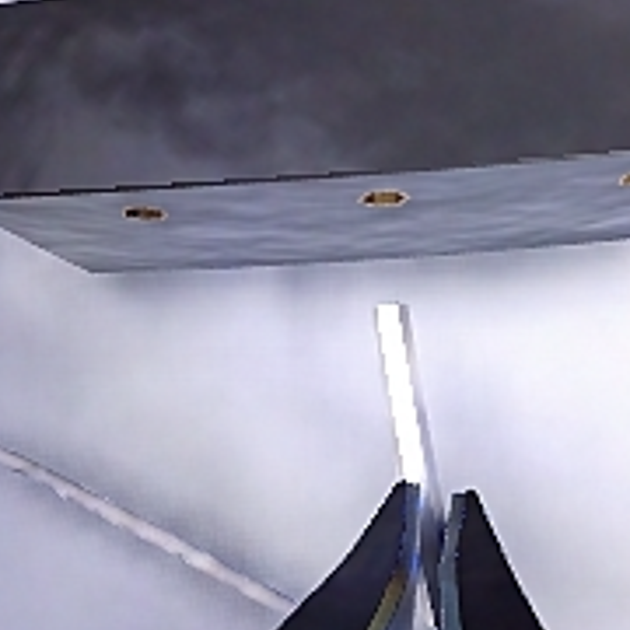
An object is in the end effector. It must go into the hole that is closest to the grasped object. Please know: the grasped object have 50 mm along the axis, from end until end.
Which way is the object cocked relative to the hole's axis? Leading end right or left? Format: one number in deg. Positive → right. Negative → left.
-6
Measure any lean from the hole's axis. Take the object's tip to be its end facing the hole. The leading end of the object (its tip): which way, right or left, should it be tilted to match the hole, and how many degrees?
Right, 6°
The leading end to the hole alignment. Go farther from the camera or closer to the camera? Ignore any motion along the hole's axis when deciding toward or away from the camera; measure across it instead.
closer
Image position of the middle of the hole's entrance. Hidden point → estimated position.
(383, 198)
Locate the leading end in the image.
(388, 307)
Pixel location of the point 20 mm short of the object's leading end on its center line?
(412, 446)
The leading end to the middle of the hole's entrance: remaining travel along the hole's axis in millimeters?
14 mm
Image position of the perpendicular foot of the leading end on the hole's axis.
(389, 299)
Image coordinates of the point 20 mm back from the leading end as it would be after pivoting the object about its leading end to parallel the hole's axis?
(398, 448)
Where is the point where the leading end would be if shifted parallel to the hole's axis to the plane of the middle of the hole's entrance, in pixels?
(383, 211)
